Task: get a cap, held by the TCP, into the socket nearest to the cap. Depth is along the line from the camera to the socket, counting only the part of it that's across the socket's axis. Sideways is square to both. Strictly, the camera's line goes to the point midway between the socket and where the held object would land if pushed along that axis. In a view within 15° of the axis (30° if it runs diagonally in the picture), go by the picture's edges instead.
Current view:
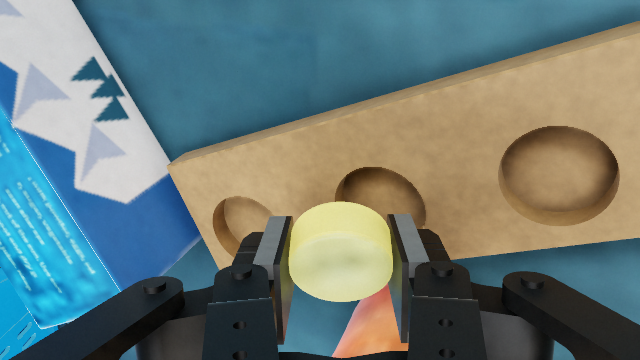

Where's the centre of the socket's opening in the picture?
(378, 209)
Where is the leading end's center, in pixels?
(340, 235)
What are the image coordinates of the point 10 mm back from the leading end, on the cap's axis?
(340, 261)
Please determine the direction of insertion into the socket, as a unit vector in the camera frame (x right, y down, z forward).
[0.38, -0.44, 0.81]
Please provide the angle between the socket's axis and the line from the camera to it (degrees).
35
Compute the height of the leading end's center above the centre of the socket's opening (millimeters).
19.0
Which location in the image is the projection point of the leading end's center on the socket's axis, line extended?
(359, 241)
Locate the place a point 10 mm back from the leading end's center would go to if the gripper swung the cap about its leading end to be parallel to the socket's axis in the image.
(328, 254)
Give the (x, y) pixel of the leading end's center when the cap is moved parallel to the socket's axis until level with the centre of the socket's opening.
(361, 204)
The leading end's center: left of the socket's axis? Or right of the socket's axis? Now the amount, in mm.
5.5 mm left
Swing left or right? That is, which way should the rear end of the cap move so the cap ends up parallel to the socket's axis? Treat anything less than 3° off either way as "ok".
Left
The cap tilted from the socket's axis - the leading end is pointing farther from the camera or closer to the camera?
Closer
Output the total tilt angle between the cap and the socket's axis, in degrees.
24
